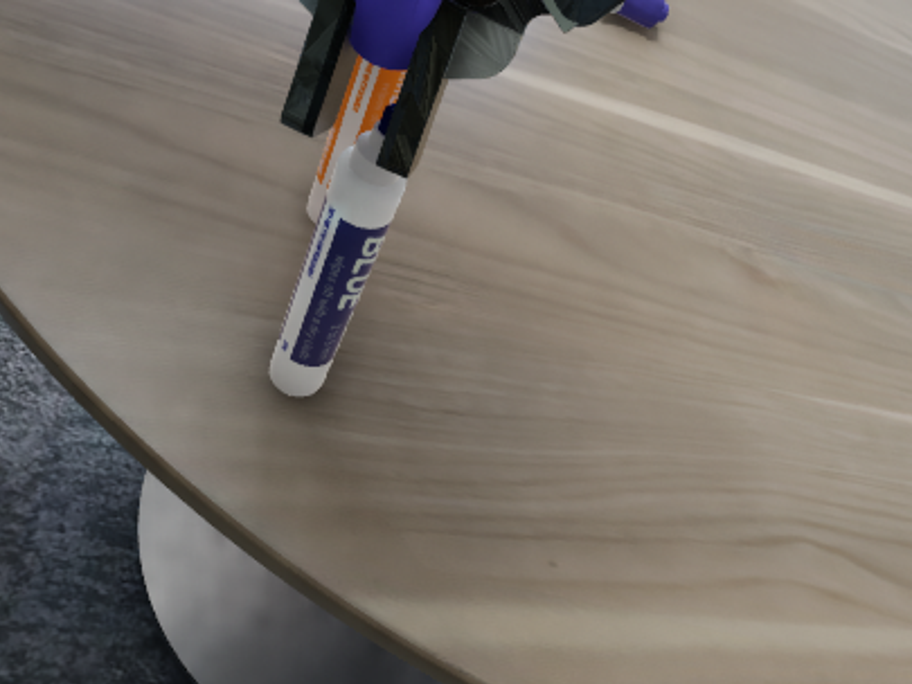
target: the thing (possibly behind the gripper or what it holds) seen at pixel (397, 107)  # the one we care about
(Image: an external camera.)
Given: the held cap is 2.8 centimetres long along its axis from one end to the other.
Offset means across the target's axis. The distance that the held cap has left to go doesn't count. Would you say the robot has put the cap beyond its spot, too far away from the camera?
Yes
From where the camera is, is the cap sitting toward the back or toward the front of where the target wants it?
back
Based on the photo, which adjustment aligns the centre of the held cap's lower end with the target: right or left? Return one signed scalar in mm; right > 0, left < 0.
6.7
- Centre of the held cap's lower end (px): (385, 47)
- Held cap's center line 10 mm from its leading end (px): (395, 6)
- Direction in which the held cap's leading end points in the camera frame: [-0.36, 0.53, 0.77]
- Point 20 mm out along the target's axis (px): (424, 34)
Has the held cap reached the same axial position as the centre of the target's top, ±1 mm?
No
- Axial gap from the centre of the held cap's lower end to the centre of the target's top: 11.1 mm
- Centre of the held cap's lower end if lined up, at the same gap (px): (411, 68)
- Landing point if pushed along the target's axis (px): (371, 87)
